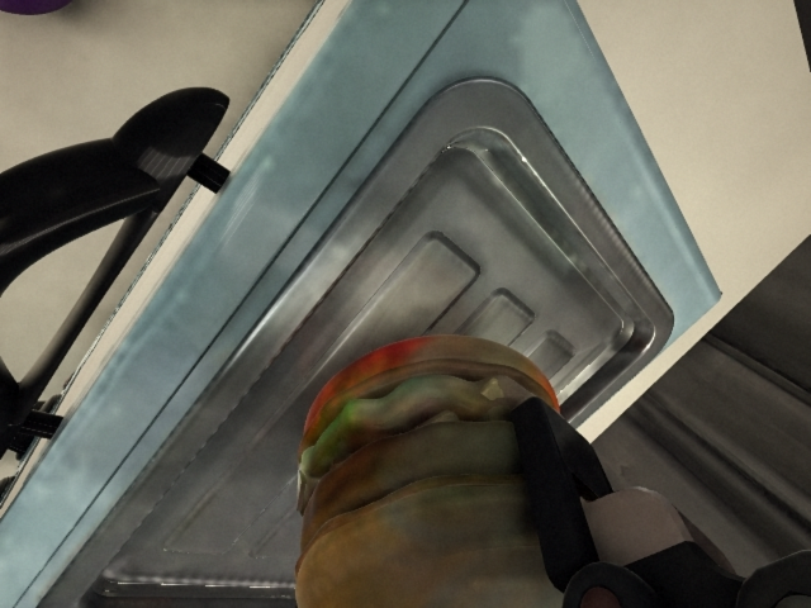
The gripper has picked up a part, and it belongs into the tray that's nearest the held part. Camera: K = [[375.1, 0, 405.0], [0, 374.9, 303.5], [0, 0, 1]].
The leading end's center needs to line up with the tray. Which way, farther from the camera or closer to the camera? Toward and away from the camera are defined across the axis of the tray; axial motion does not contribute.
Farther
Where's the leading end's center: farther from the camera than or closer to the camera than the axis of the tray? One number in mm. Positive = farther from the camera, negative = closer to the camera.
-29
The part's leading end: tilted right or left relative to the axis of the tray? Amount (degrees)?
12.6 degrees right
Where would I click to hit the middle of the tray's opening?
[390, 465]
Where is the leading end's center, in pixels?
[429, 421]
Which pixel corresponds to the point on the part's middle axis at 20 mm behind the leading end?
[441, 480]
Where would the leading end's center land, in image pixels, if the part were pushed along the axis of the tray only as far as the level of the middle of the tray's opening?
[419, 399]
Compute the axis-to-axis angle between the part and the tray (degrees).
12.6
